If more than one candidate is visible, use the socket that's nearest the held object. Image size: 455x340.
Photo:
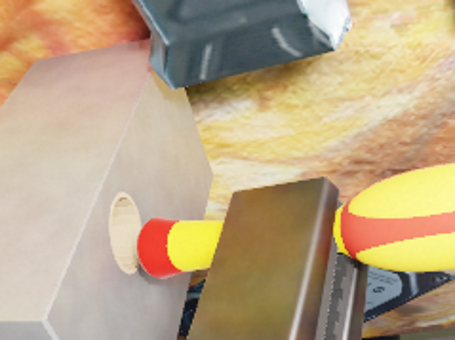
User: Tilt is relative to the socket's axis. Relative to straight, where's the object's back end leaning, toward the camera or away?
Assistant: It's leaning toward the camera.
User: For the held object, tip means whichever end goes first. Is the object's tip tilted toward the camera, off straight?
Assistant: No.
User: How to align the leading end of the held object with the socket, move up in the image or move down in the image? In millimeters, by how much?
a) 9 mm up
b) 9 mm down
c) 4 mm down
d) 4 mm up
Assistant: d
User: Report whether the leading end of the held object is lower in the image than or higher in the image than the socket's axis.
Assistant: lower
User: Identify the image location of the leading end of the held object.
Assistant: (154, 248)
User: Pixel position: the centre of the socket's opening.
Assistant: (126, 233)
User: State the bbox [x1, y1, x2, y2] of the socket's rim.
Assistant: [111, 197, 141, 269]
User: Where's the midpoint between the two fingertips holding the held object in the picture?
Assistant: (300, 221)
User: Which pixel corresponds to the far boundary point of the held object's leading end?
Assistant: (175, 246)
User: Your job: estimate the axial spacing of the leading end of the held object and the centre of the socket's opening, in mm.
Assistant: 6
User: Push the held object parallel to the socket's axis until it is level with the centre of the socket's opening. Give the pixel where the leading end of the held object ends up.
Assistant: (128, 250)
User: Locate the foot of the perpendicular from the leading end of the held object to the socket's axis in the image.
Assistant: (153, 230)
